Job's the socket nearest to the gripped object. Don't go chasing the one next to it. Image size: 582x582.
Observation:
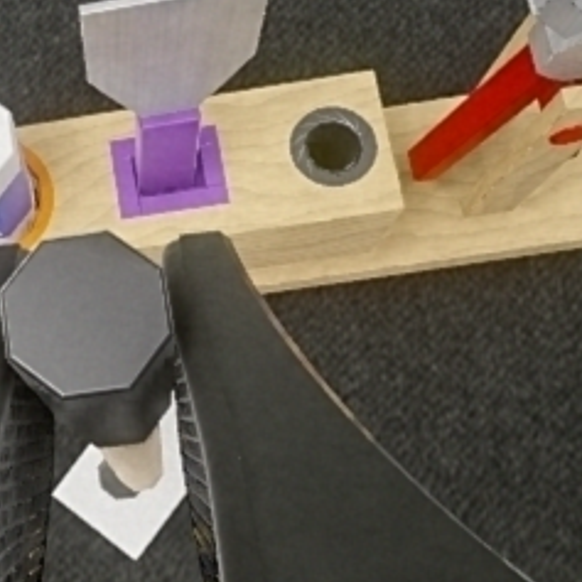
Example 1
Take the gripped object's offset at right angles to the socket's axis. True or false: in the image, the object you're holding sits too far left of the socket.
False
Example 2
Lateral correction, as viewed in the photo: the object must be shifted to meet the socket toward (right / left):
Left
